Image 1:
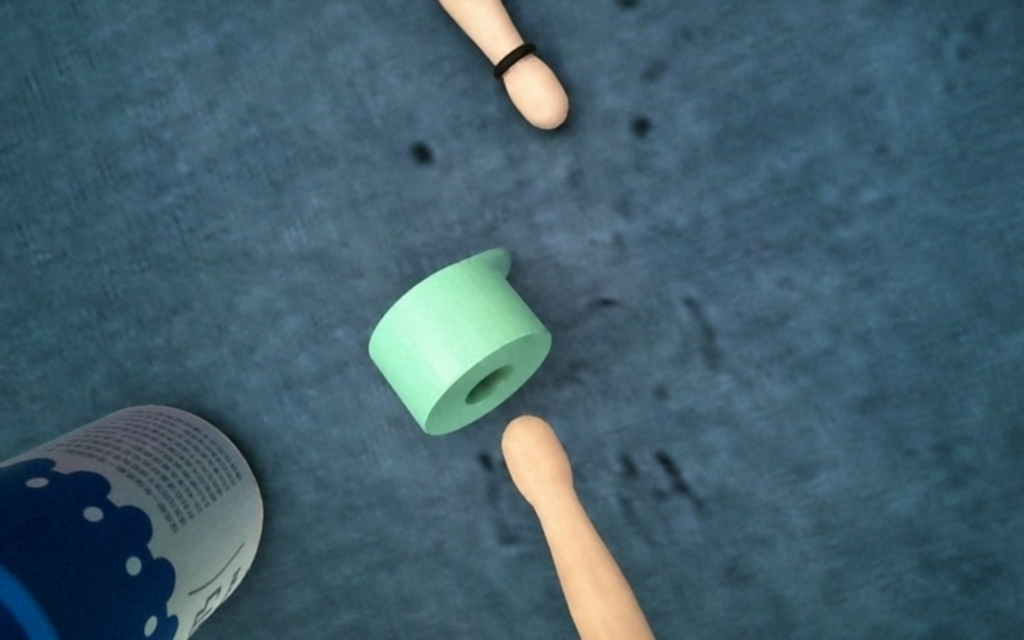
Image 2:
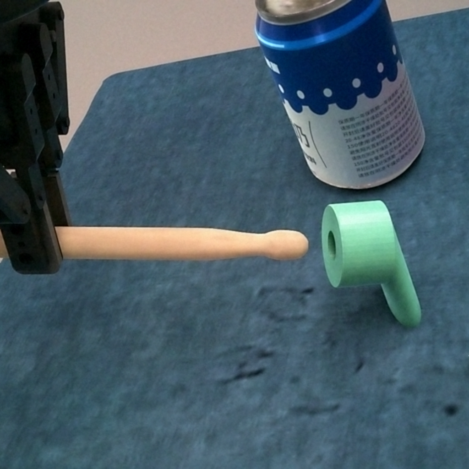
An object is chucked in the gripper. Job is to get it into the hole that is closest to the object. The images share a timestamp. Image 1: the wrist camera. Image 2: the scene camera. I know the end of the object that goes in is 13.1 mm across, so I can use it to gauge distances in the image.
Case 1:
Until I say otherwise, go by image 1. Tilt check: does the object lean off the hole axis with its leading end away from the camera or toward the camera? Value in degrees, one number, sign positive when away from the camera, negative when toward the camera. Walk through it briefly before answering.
If it were straight, the object would be seen about 76° from end-on
It's seen about 85° from end-on
Its rear end leans 85 - 76 = 9° away from the camera, so its leading end points toward the camera
Answer: -9
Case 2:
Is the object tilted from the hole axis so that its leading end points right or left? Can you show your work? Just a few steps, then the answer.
Leading end at [517, 418]
30 mm back along its center line: [574, 543]
If it were straight, that would be at [600, 526]
The difference has a component of 31.8 px left
At about 4.62 px/mm, that's 31.8 / 4.62 = 6.9 mm
Its rear end leans asin(6.9 / 30) = 13° that way, so its leading end points right
Answer: right
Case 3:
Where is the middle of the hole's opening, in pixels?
[489, 385]
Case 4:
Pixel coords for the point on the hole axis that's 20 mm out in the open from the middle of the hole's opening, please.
[541, 451]
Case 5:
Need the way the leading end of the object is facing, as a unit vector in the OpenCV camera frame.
[-0.41, -0.89, 0.20]
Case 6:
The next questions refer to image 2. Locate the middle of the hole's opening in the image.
[331, 246]
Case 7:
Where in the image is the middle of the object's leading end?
[308, 245]
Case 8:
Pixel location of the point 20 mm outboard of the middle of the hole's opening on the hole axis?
[287, 250]
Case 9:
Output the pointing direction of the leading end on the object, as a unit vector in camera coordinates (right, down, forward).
[0.99, 0.01, -0.12]
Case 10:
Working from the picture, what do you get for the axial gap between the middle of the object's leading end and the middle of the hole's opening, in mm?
11.2
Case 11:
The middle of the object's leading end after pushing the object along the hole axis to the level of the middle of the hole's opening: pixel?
[332, 243]
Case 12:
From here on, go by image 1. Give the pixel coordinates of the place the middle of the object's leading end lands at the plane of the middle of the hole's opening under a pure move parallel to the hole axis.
[488, 381]
